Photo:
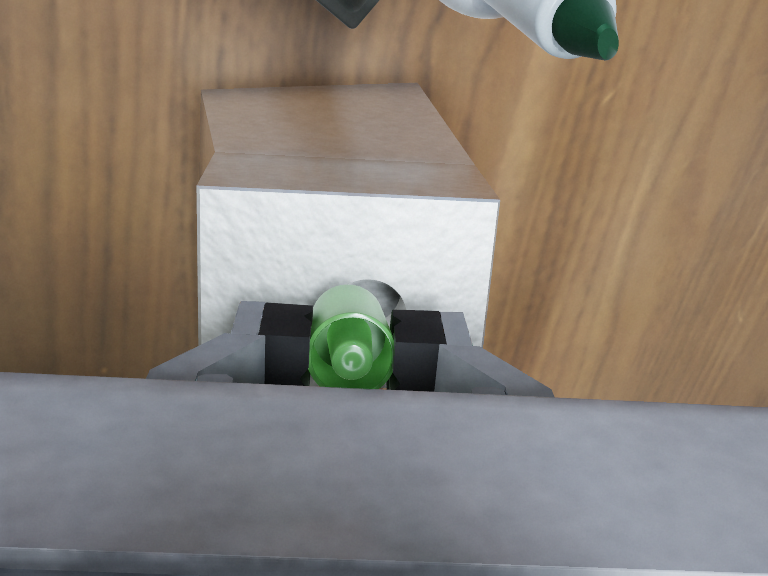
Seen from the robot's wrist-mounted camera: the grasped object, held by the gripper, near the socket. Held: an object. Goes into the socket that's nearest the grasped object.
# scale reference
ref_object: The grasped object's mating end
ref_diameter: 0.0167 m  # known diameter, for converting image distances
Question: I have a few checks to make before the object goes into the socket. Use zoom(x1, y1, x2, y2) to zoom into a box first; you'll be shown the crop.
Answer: zoom(200, 200, 450, 450)
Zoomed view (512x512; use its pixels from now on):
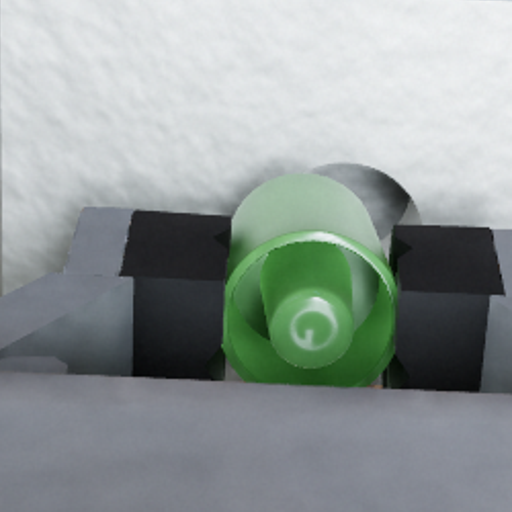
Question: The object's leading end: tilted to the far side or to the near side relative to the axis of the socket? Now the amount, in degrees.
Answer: Far side, 6°
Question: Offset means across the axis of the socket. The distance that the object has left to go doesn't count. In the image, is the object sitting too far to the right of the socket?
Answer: No
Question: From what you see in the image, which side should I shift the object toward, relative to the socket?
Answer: The right
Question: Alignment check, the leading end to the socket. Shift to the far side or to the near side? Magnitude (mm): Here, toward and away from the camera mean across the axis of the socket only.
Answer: Far side, 5 mm
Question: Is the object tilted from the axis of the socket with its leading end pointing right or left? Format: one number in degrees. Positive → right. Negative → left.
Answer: -1
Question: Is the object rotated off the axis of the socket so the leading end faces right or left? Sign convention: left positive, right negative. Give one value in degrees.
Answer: +1
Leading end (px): (301, 243)
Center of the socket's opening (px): (342, 238)
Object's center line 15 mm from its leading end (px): (306, 288)
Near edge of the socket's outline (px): (335, 163)
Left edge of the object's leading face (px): (227, 250)
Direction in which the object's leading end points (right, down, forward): [-0.08, -0.26, 0.96]
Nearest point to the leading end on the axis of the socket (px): (347, 277)
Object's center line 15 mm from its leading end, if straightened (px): (305, 303)
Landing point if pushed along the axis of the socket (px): (298, 205)
